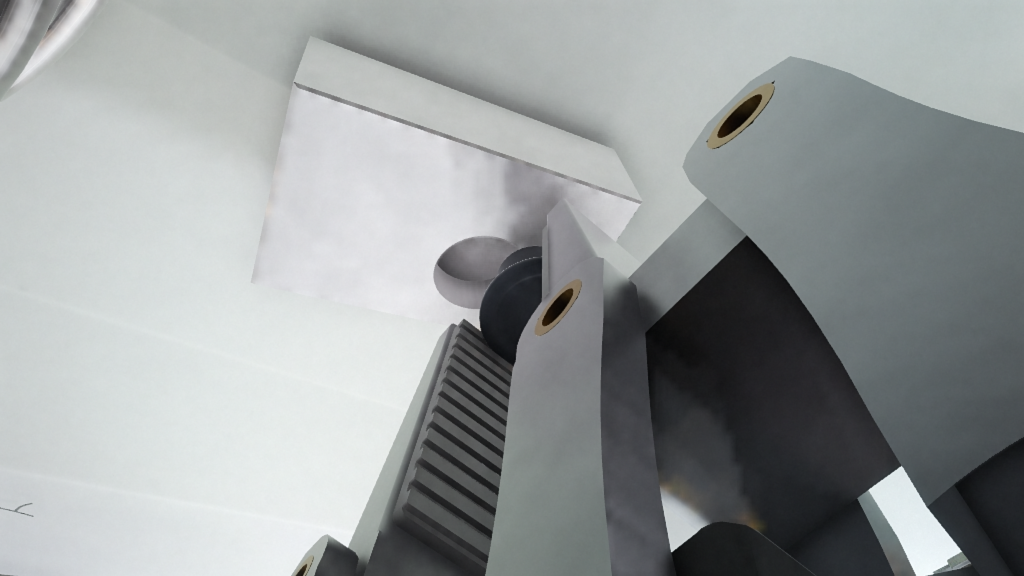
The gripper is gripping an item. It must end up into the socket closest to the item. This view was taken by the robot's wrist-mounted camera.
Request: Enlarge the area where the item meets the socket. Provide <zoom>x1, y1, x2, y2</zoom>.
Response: <zoom>410, 150, 700, 440</zoom>
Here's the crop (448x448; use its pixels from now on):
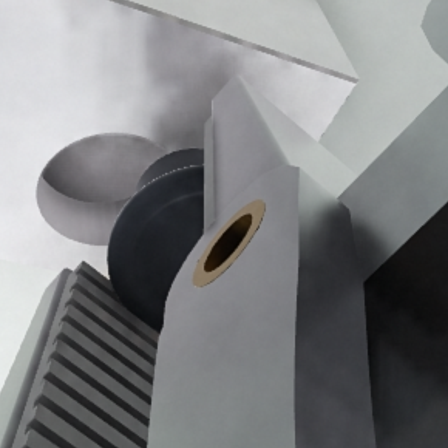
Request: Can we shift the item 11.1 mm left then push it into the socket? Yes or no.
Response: No. Swing the item's tail end 14° away from the camera, pivoting on its leading end. Then make that move, and guide it straight in.
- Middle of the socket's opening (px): x=110, y=192
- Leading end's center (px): x=190, y=199
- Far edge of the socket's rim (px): x=122, y=244
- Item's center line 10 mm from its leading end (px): x=199, y=233
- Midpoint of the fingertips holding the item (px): x=204, y=253
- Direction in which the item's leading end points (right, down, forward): [-0.08, -0.46, 0.88]
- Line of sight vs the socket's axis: 40°
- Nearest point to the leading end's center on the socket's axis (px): x=113, y=216
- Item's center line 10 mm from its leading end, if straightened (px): x=202, y=248
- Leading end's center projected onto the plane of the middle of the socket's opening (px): x=184, y=175
